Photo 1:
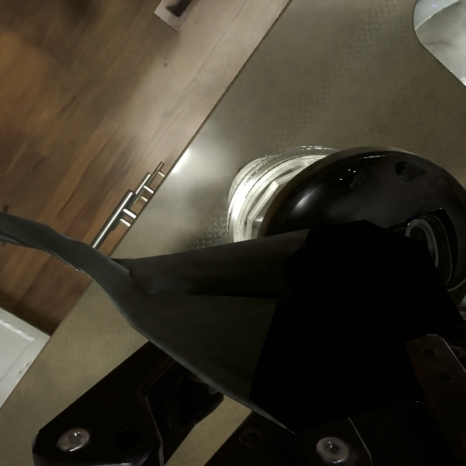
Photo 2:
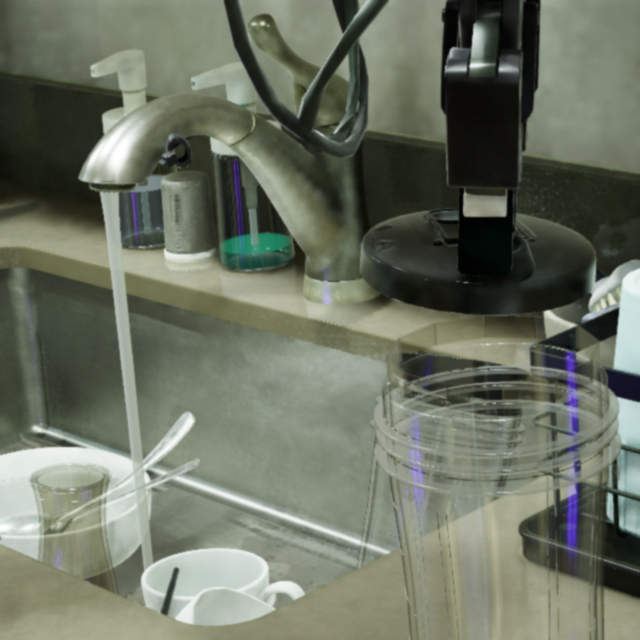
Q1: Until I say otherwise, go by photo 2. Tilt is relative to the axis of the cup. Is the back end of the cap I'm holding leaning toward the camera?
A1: Yes.
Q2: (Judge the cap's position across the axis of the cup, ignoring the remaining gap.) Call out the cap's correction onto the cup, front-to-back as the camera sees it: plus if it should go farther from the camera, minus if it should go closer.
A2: -5.3 mm
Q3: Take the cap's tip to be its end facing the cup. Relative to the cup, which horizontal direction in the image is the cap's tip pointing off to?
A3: Left
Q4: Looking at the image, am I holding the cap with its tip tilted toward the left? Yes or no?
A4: Yes
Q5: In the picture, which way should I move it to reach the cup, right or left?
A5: right
